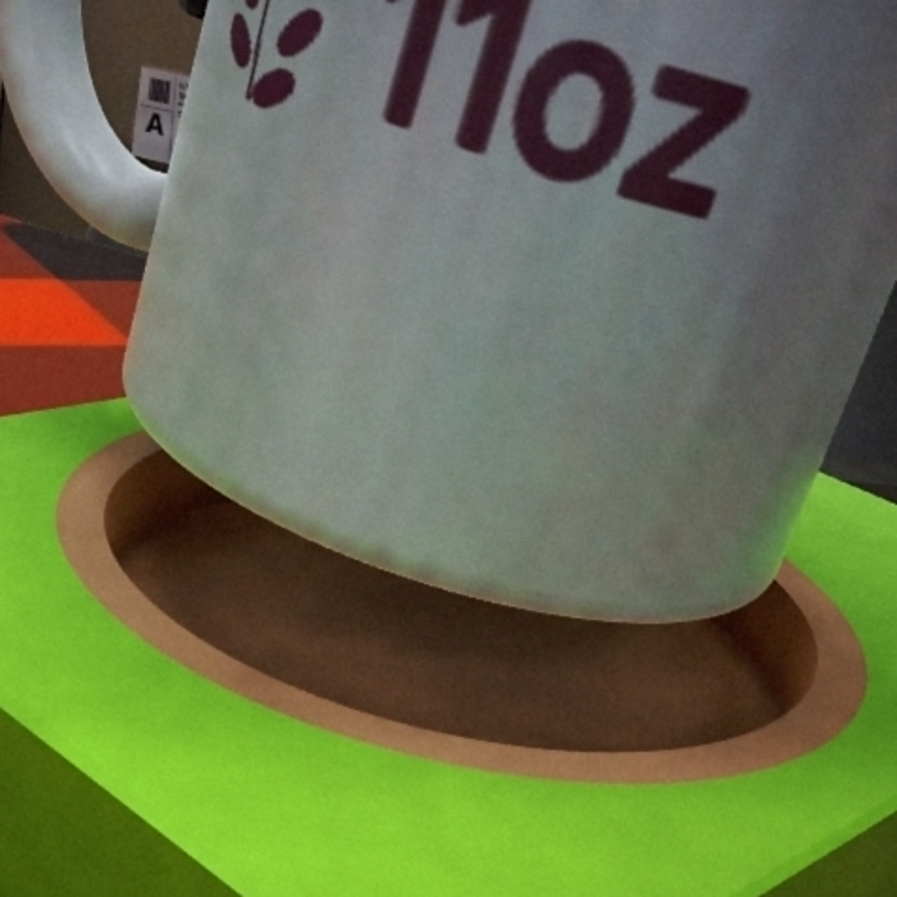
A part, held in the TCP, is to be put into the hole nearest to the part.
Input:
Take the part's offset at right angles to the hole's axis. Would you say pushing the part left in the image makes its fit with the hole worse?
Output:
Yes

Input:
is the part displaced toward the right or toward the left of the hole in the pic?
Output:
toward the left

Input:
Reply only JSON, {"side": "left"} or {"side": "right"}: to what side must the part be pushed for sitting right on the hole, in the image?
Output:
{"side": "right"}

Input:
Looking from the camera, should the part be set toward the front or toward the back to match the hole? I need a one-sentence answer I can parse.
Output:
It should be set toward the front.

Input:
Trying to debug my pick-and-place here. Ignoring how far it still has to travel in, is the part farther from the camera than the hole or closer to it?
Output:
Farther

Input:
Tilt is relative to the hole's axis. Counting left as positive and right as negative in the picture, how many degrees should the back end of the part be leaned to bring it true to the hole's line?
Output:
5.4°

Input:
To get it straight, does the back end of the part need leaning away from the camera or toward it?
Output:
Toward the camera

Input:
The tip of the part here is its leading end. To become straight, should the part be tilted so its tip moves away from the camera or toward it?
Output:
It should be tilted so its tip moves away from the camera.
